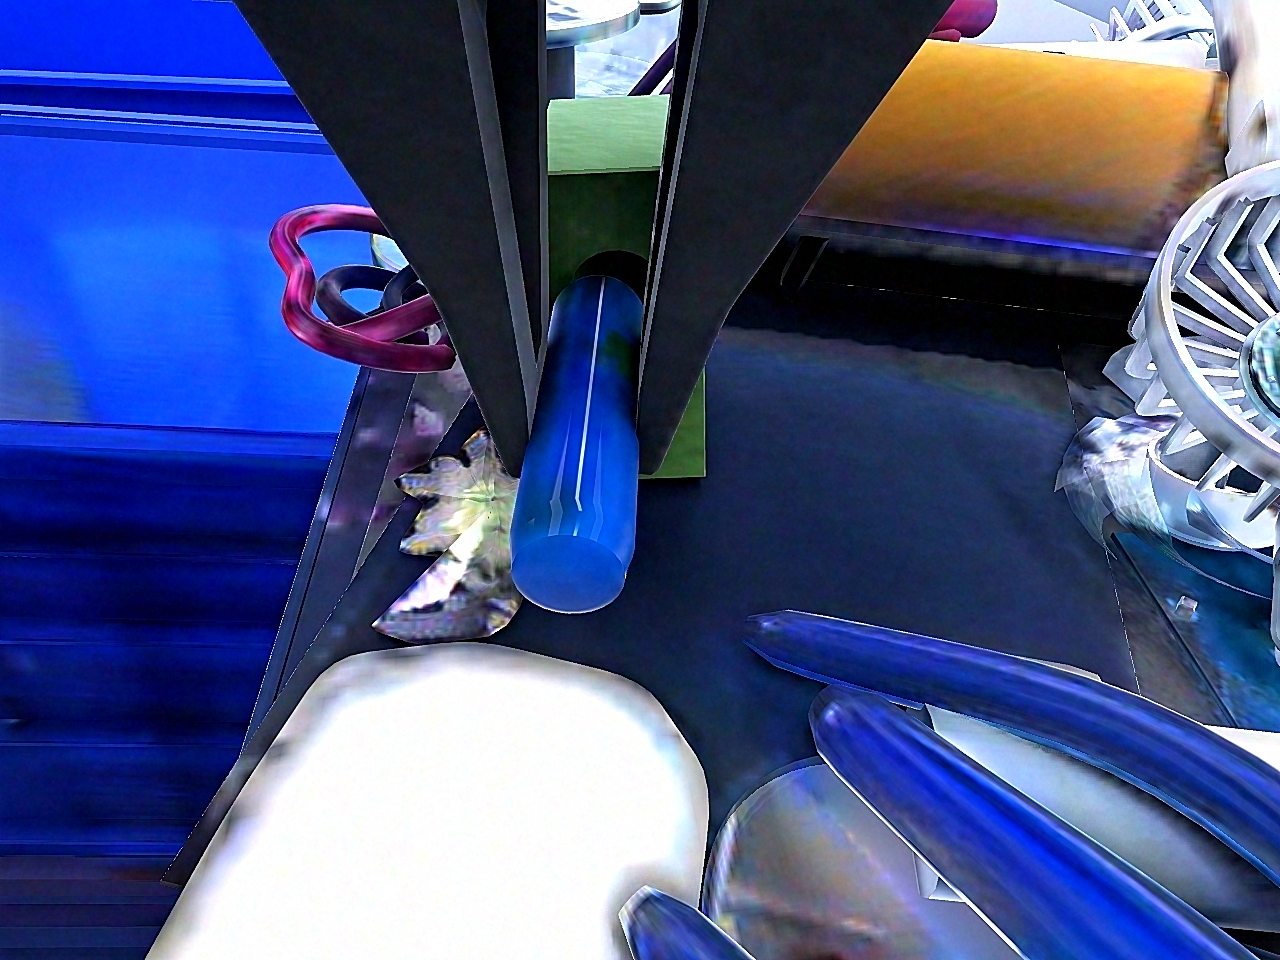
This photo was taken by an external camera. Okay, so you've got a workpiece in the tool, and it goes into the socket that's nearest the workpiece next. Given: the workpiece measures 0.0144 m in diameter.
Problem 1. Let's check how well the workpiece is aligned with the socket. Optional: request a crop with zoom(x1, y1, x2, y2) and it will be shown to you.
zoom(350, 90, 740, 480)
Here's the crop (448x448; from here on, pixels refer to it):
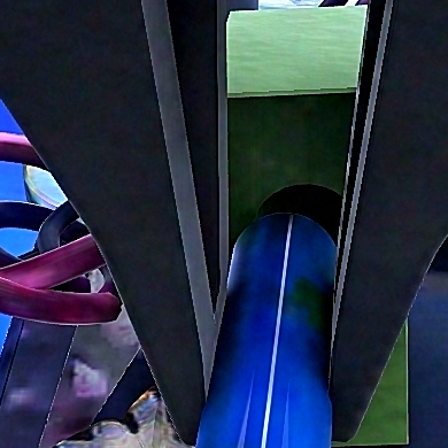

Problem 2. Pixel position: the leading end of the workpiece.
(286, 254)

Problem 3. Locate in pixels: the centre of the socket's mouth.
(306, 236)

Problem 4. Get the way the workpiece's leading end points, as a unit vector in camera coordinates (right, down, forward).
[0.03, -0.65, 0.76]

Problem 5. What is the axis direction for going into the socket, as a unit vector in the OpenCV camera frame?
[0.01, -0.60, 0.80]

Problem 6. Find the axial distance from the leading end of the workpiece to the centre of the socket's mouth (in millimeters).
2

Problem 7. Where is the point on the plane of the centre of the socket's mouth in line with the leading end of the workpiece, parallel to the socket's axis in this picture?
(287, 248)

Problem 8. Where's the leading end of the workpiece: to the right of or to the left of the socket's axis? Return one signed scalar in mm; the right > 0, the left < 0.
-3

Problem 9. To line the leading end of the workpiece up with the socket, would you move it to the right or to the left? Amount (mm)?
3 mm right

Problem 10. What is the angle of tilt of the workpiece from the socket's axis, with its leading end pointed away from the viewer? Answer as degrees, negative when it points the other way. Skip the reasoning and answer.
-4

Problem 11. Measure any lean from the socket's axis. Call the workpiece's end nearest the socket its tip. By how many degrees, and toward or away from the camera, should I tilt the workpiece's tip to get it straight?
4 degrees, away from the camera.

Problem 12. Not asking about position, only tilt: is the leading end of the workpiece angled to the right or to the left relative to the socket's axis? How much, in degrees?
0 deg

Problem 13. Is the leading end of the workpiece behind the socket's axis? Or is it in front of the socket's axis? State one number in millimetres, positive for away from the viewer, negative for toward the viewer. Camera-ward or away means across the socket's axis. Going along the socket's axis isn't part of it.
2

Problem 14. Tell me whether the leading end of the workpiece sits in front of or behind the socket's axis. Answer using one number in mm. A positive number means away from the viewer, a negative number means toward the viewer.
2
